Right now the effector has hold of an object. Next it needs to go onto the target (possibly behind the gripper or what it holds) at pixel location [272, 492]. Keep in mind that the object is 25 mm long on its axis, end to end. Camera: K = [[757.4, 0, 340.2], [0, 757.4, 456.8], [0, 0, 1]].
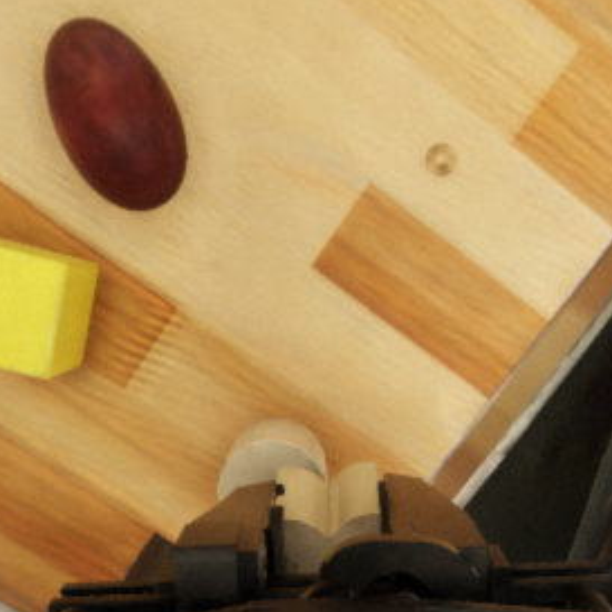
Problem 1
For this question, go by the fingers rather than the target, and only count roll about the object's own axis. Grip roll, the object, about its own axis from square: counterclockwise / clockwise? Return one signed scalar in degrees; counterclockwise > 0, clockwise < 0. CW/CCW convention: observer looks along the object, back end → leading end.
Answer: 2

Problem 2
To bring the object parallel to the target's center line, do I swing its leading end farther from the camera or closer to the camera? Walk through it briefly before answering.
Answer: Leading end at (329, 508)
10 mm back along its center line: (330, 529)
If it were straight, that would be at (330, 521)
The difference has a component of 7.8 px farther from the camera
At about 4.07 px/mm, that's 7.8 / 4.07 = 1.9 mm
Its back end leans asin(1.9 / 10) = 11° that way, so its leading end points closer to the camera
=> Farther

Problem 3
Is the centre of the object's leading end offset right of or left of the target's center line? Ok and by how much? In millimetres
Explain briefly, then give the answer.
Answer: Leading end at (329, 508), target at (272, 492)
Gap along the axis ≈ 13.7 mm
Pushed straight on, it lands at (328, 492)
Its miss has a component of 56.1 px right
Scale that way ≈ 3.8 px/mm
Offset = 56.1 / 3.8 = 14.8 mm
=> 14.8 mm right
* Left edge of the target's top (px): (217, 489)
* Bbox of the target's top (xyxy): [217, 440, 327, 544]
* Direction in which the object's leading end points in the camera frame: [-0.03, -0.42, 0.91]
